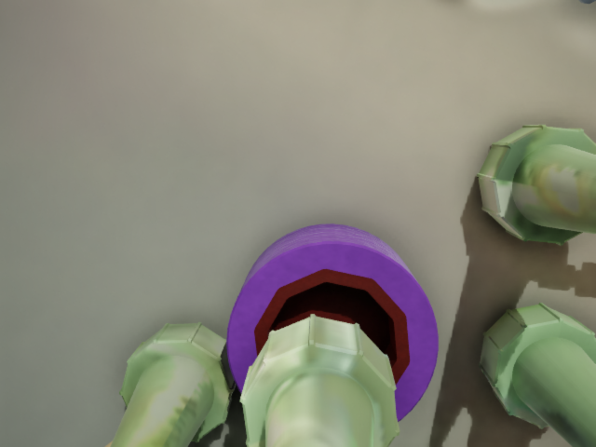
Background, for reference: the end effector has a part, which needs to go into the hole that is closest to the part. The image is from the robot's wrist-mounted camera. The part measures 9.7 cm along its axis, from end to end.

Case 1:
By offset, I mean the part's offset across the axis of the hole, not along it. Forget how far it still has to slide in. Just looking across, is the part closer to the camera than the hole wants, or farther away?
farther away
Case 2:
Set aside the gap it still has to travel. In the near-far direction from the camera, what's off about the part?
It's too far from the camera.
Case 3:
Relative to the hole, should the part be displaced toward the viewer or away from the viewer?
Toward the viewer
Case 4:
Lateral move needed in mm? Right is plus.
3.3 mm
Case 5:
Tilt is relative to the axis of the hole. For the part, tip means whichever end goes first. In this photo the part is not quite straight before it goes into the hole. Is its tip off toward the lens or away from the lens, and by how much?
Toward the lens, 2.7°
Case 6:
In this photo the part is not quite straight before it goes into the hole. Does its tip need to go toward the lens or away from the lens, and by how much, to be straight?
Away from the lens, 2.7°
